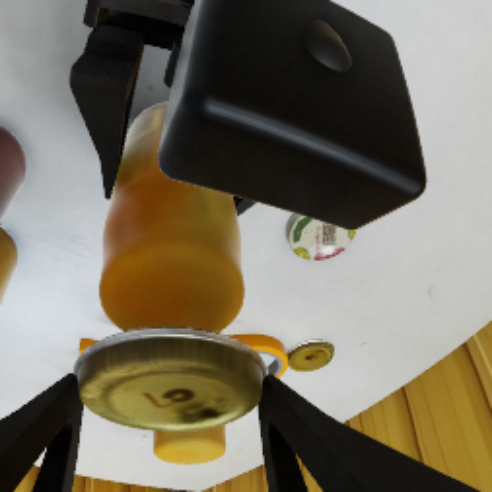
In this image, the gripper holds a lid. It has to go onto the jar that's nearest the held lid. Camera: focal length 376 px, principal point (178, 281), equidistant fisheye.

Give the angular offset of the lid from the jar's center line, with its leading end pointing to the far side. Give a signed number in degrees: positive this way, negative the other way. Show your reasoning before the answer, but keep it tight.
Leading end at (170, 376)
10 mm back along its center line: (170, 406)
If it were straight, that would be at (170, 405)
The difference has a component of 1.0 px to the far side
At about 1.45 px/mm, that's 1.0 / 1.45 = 0.7 mm
Its back end leans asin(0.7 / 10) = 4° that way, so its leading end points to the near side
So: -4
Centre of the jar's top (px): (171, 307)
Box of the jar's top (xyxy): [103, 255, 240, 347]
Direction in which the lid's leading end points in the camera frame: [0.00, -0.76, 0.65]
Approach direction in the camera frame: [-0.01, -0.71, 0.70]
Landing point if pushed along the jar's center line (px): (170, 311)
